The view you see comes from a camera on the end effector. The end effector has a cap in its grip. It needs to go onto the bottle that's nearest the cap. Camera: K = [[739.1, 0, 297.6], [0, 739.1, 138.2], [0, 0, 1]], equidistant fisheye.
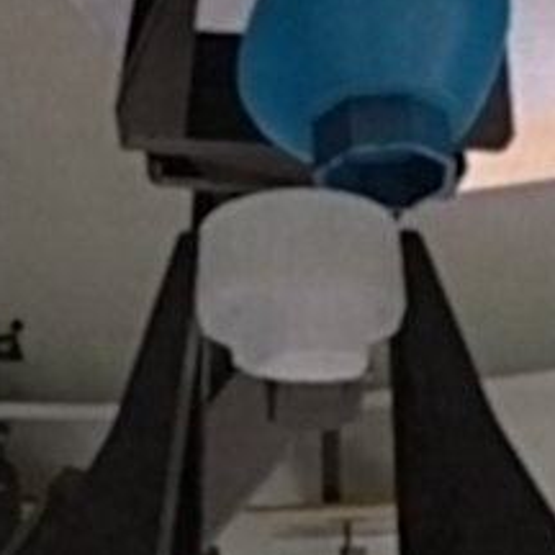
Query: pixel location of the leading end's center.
(299, 239)
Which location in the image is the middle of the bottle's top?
(384, 182)
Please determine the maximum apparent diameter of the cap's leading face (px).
198 px
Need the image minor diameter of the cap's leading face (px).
88 px
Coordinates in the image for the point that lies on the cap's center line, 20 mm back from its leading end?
(301, 359)
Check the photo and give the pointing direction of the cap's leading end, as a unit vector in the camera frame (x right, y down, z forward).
[-0.01, -0.83, 0.56]
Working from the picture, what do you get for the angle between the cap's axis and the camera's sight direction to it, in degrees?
64°
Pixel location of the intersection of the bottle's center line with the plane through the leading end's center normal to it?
(390, 254)
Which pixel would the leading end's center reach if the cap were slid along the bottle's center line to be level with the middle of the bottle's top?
(297, 163)
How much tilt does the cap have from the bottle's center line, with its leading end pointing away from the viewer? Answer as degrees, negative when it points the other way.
1
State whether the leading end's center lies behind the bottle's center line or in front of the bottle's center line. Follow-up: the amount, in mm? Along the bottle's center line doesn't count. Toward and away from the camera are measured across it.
in front, 8.0 mm
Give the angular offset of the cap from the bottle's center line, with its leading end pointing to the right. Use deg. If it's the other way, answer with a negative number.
0
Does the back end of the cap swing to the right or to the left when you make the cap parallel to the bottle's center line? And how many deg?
0°
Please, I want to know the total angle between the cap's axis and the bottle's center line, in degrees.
1°
